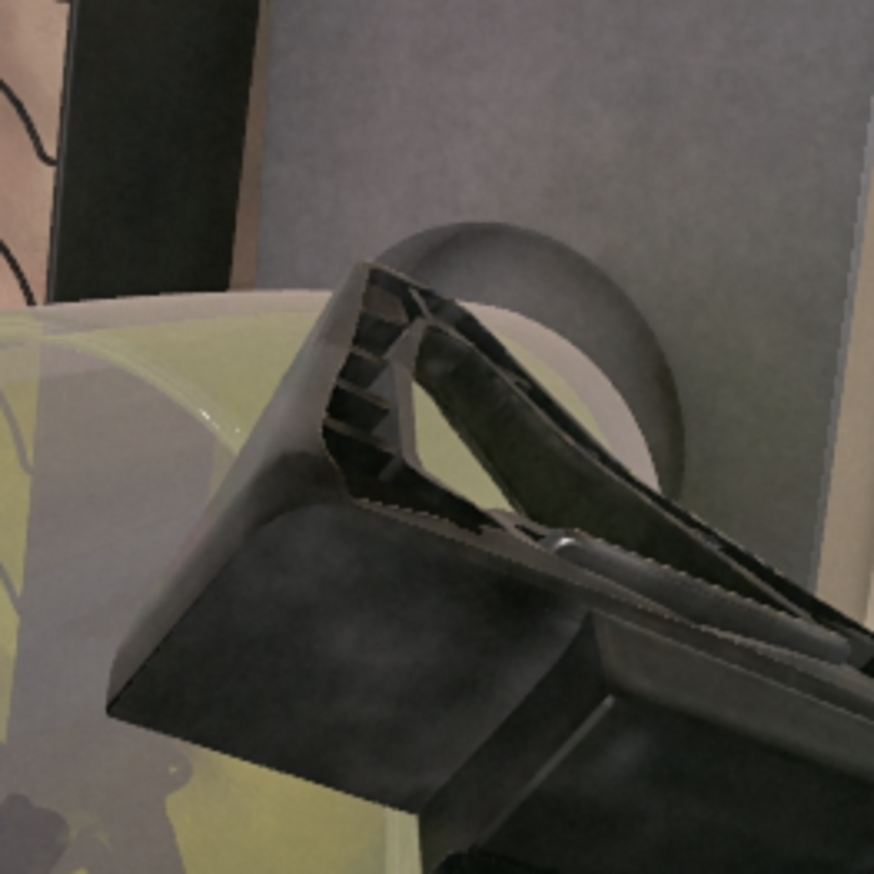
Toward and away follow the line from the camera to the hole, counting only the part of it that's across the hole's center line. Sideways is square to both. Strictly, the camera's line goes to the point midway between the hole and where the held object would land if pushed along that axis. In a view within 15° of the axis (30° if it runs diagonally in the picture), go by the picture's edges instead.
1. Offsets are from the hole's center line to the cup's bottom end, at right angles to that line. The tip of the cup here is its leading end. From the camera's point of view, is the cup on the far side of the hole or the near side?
The near side
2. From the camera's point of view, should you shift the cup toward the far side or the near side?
The far side
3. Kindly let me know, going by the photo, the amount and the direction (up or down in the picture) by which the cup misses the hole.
Down, 9.4 mm
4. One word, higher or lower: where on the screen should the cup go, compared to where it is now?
higher
